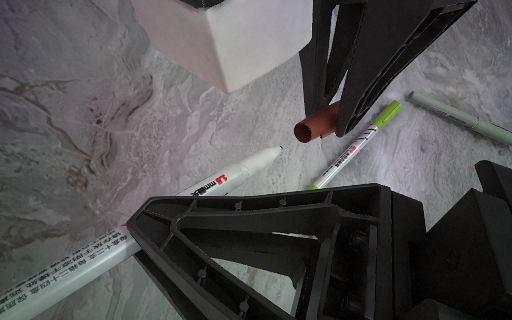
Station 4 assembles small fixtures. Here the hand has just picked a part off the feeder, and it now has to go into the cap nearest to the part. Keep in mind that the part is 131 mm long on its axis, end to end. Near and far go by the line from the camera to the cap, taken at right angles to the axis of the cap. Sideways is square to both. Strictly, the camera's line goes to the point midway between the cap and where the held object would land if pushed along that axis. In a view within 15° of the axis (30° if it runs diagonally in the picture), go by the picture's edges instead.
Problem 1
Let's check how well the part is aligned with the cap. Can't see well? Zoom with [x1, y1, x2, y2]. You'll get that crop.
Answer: [230, 100, 330, 200]
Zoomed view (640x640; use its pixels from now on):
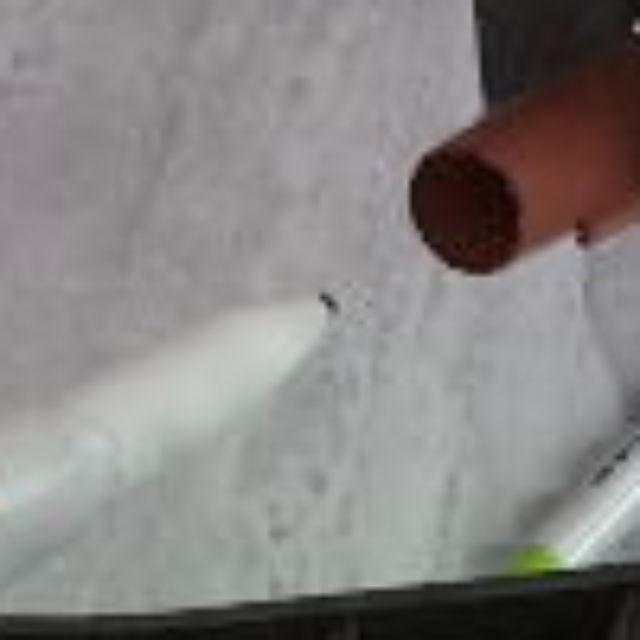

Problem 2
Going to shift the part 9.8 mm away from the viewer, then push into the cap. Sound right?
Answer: No. That move goes the wrong way. Move the part 9.8 mm toward the viewer. Then slide it straight in.
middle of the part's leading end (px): [331, 302]
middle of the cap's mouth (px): [464, 210]
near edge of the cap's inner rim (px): [507, 185]
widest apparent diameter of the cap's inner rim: 125 px
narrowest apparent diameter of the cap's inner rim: 96 px
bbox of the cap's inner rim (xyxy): [413, 151, 518, 269]
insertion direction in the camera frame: [0.66, -0.38, 0.64]
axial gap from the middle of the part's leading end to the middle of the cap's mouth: 7.4 mm
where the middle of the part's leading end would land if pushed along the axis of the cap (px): [388, 269]
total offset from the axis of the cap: 9.8 mm
